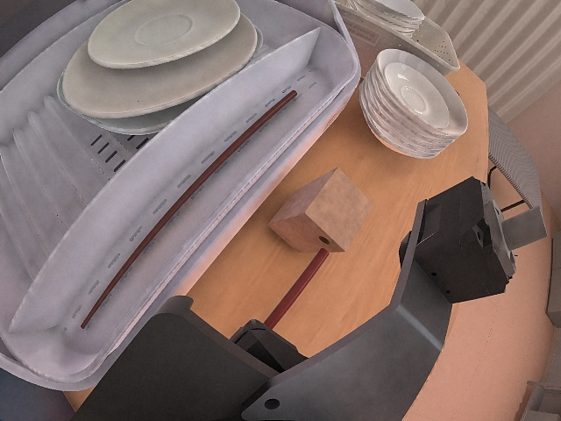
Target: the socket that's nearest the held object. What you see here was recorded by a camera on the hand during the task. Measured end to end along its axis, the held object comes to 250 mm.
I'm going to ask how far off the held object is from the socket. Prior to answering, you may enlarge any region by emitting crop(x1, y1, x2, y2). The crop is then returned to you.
crop(290, 220, 390, 320)
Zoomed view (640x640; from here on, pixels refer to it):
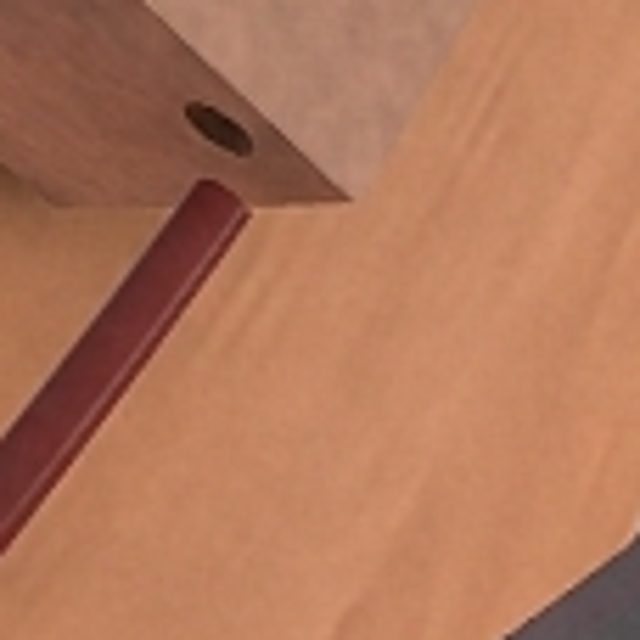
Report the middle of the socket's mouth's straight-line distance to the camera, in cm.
14.9 cm
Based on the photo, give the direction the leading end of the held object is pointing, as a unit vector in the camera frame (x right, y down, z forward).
[0.61, -0.72, 0.34]
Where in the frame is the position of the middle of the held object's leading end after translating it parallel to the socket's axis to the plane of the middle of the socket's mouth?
(250, 158)
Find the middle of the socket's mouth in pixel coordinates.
(219, 129)
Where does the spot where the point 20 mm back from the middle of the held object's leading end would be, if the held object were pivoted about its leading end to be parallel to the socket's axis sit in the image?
(106, 371)
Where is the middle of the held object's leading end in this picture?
(223, 199)
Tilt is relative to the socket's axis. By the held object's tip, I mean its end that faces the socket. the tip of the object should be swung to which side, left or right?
left
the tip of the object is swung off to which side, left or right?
right
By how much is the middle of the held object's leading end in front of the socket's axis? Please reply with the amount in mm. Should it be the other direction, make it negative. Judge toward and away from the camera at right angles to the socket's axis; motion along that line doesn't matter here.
-2
